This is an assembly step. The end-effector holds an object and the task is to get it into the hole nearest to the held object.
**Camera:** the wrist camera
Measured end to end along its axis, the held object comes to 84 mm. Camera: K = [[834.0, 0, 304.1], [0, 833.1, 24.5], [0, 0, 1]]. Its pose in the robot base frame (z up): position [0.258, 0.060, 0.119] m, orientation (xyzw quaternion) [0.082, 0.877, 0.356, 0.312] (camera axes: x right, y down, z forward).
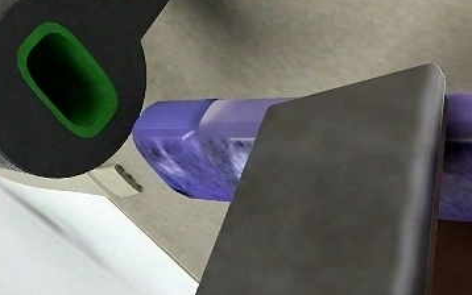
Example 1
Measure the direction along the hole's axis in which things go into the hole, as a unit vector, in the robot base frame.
[0.99, 0.11, 0.00]
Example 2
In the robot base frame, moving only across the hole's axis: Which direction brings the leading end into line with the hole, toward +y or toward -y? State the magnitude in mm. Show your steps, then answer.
Move toward the bottom of the picture ≈ -11.3 mm, along [-0.07, 0.60, 0.79]
Move further from the camera ≈ -6.1 mm, along [-0.09, 0.79, -0.61]
y: -11.3 × 0.6 + -6.1 × 0.79 = -11.6 mm
So: -y, 11.6 mm
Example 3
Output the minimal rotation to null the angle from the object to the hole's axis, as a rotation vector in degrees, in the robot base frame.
[0, 4, -2]
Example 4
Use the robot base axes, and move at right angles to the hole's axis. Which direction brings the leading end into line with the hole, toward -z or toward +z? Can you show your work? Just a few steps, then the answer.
Move toward the bottom of the picture ≈ -11.3 mm, along [-0.07, 0.60, 0.79]
Move further from the camera ≈ -6.1 mm, along [-0.09, 0.79, -0.61]
z: -11.3 × 0.79 + -6.1 × -0.61 = -5.2 mm
So: -z
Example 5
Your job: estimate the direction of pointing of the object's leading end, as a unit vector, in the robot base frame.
[0.99, 0.14, 0.07]
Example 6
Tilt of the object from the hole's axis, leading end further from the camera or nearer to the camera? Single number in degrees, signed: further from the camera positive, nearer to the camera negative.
-1
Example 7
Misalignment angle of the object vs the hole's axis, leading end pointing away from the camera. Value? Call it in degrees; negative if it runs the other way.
-1
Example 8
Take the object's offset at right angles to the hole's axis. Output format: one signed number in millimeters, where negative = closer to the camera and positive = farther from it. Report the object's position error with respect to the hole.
6.1
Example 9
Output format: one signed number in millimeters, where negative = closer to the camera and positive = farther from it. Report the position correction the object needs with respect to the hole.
-6.1
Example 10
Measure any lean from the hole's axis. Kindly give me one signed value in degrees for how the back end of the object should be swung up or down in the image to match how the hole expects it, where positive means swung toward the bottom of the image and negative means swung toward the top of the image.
+5°
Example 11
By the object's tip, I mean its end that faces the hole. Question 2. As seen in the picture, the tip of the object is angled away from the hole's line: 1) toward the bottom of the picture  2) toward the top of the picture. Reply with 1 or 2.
1
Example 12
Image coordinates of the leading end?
(165, 149)
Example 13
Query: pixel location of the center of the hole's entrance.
(69, 80)
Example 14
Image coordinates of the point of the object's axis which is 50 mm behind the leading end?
(382, 156)
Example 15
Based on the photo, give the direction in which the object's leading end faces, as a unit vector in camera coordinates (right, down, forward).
[-0.77, 0.08, 0.64]
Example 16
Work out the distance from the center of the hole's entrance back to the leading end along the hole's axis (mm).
26.1 mm
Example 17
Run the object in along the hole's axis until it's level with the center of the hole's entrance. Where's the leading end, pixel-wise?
(86, 137)
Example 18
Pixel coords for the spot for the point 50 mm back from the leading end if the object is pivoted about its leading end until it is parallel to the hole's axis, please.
(376, 182)
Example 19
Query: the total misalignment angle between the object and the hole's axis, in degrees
5 degrees
